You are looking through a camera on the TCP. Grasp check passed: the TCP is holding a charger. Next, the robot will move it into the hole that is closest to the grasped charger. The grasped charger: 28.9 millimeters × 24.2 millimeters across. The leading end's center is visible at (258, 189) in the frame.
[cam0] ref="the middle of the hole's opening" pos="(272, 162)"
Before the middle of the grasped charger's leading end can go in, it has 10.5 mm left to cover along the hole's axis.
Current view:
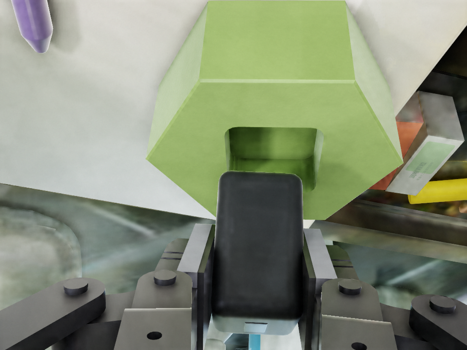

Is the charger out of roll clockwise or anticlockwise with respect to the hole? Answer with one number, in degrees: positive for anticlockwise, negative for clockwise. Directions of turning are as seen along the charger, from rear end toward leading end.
-3

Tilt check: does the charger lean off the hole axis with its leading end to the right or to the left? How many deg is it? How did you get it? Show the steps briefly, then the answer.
Leading end at (258, 189)
30 mm back along its center line: (256, 284)
If it were straight, that would be at (256, 279)
The difference has a component of 0.7 px to the left
At about 3.59 px/mm, that's 0.7 / 3.59 = 0.2 mm
Its rear end leans asin(0.2 / 30) = 0° that way
Final answer: 0°

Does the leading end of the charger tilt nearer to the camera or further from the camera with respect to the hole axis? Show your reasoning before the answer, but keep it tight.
If it were straight, the charger would be seen about 56° from end-on
It's seen about 64° from end-on
Its rear end leans 64 - 56 = 8° further from the camera, so its leading end points nearer to the camera
Final answer: Nearer

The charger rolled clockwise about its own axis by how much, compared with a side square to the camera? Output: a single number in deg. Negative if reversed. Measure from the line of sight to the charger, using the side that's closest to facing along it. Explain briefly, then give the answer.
Across its leading end, its midline runs from (221, 187) to (295, 191)
Square to the camera, that would run from (221, 188) to (295, 190)
So it's rolled about 2° clockwise
Final answer: +2

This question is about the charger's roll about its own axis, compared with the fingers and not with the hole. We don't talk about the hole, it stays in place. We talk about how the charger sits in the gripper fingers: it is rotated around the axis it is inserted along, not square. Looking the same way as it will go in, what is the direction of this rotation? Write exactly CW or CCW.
CW

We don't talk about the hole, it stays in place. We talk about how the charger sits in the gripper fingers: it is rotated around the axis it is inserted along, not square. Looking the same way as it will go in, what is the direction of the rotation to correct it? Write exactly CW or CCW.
CCW

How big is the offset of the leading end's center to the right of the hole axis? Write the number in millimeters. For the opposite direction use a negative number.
-4.3

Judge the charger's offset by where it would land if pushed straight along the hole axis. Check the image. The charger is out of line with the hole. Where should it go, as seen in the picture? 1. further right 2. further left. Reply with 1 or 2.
1
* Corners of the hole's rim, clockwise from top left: (223, 126), (325, 127), (314, 193), (228, 191)
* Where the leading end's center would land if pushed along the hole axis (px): (259, 162)
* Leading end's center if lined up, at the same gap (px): (272, 189)
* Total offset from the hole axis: 4.3 mm
